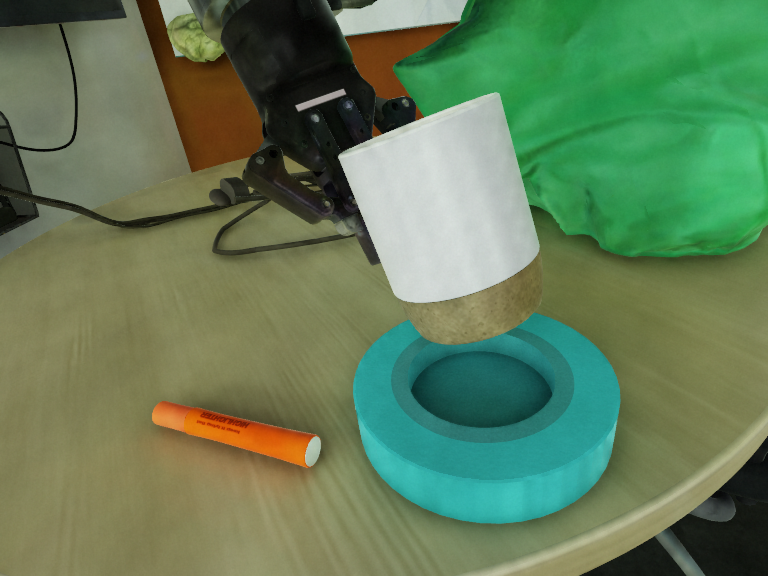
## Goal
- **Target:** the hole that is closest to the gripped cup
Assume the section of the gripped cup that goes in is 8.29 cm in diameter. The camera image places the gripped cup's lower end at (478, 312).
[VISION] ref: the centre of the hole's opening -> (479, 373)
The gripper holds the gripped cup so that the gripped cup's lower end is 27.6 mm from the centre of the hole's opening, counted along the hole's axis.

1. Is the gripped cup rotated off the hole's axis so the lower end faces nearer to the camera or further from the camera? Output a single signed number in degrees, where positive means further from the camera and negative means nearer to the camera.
-8
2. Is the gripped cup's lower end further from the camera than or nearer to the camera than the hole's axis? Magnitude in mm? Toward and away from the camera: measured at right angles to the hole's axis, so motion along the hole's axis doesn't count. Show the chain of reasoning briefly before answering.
Lower end at (478, 312), hole at (479, 373)
Gap along the axis ≈ 27.6 mm
Pushed straight in, it lands at (479, 348)
Its miss has a component of 24.4 px further from the camera
Scale that way ≈ 1.06 px/mm
Offset = 24.4 / 1.06 = 23.0 mm
Final answer: Further, 23.0 mm
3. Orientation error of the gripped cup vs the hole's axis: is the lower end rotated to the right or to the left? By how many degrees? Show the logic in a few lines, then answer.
Lower end at (478, 312)
50 mm back along its center line: (453, 235)
If it were straight, that would be at (477, 235)
The difference has a component of 24.4 px to the left
At about 1.83 px/mm, that's 24.4 / 1.83 = 13.3 mm
Its back end leans asin(13.3 / 50) = 15° that way, so its lower end points to the right
Final answer: Right, 15 degrees
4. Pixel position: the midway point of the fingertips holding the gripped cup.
(392, 255)
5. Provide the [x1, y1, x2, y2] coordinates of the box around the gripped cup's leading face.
[419, 282, 542, 346]
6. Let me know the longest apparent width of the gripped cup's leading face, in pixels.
127 px
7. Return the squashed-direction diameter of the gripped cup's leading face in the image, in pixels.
54 px
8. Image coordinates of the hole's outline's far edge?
(478, 330)
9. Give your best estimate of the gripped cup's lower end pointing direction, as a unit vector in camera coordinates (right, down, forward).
[0.35, 0.88, 0.32]
